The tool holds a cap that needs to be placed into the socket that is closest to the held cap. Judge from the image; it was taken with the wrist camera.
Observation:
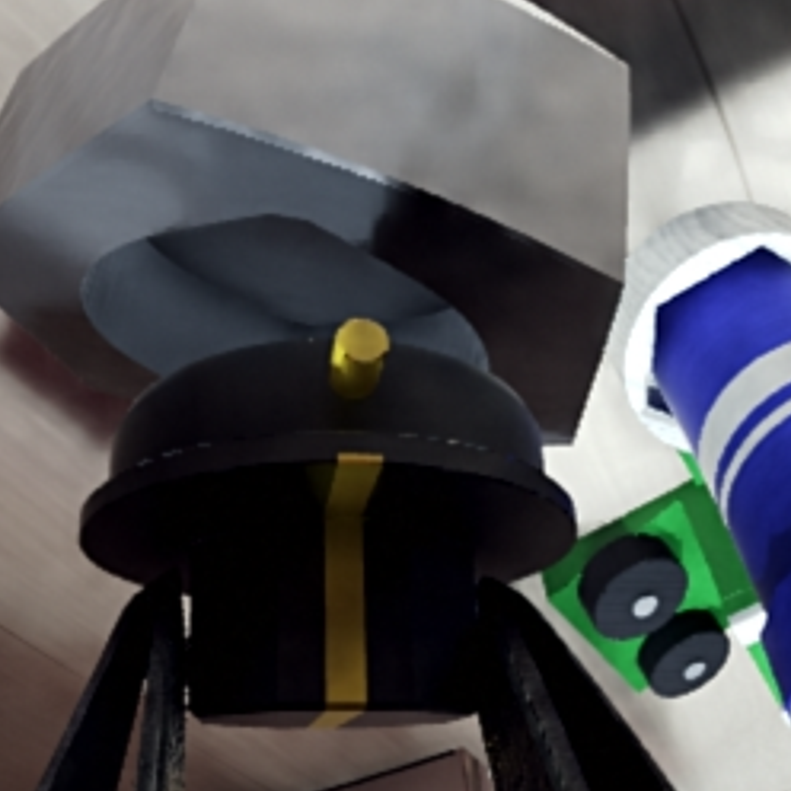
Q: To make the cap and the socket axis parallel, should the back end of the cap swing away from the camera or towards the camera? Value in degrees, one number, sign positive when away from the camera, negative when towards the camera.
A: 6.5
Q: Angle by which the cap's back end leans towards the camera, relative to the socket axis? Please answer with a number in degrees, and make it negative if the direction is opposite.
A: 6.5
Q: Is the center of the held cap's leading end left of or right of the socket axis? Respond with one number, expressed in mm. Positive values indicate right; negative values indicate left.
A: 11.5
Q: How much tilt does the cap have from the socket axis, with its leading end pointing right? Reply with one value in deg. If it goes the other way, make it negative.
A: -11.3
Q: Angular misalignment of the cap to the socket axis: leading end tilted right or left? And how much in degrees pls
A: Left, 11.3°
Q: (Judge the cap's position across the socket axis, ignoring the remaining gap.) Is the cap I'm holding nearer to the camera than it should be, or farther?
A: It's nearer than it should be.
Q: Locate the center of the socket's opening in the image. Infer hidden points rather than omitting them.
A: (281, 344)
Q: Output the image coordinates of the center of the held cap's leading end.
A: (326, 439)
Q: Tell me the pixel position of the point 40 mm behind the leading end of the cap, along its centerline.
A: (330, 682)
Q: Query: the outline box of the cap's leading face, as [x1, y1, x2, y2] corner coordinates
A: [120, 334, 532, 506]
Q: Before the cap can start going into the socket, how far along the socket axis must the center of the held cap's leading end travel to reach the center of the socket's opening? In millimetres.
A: 23.1 mm
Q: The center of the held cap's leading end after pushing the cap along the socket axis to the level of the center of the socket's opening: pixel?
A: (351, 318)
